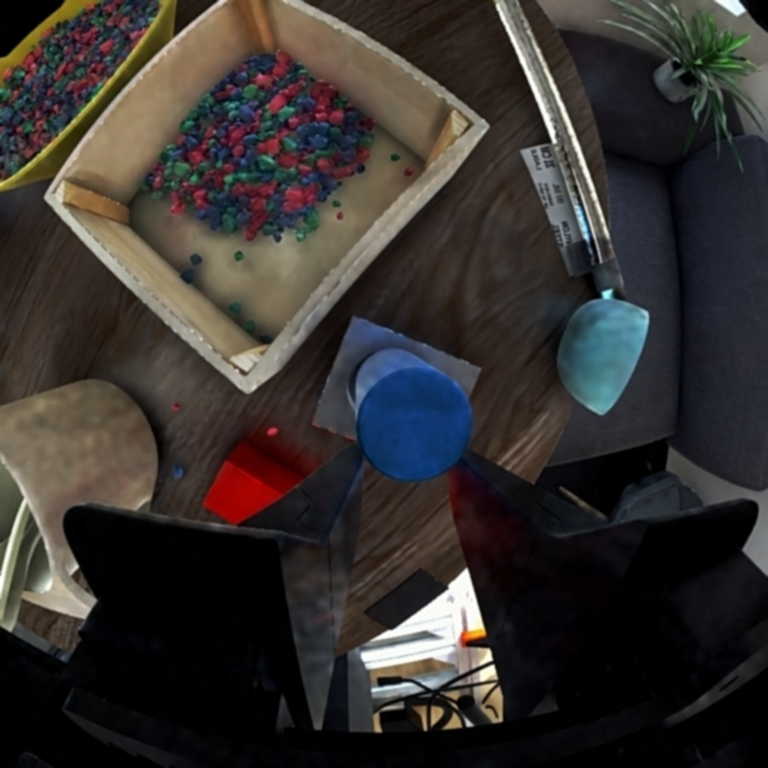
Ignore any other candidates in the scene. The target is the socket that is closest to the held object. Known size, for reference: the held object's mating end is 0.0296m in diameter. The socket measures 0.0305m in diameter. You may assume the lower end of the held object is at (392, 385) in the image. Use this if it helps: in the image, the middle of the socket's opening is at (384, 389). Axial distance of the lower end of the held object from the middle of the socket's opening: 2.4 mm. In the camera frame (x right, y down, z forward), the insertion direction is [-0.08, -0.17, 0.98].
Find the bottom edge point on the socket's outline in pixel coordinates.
(384, 425)
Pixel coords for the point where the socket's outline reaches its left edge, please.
(346, 389)
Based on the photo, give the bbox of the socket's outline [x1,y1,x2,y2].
[347, 351, 421, 425]
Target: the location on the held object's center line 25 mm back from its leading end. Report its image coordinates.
(400, 398)
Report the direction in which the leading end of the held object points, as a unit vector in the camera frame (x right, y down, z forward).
[-0.07, -0.16, 0.98]
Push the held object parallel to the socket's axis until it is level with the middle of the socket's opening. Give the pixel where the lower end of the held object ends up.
(392, 384)
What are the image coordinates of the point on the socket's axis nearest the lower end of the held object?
(385, 390)
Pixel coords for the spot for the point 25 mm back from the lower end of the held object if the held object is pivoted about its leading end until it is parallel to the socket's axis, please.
(400, 398)
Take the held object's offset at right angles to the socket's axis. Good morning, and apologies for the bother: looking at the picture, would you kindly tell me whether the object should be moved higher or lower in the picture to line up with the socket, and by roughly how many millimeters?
Lower, by 2 mm
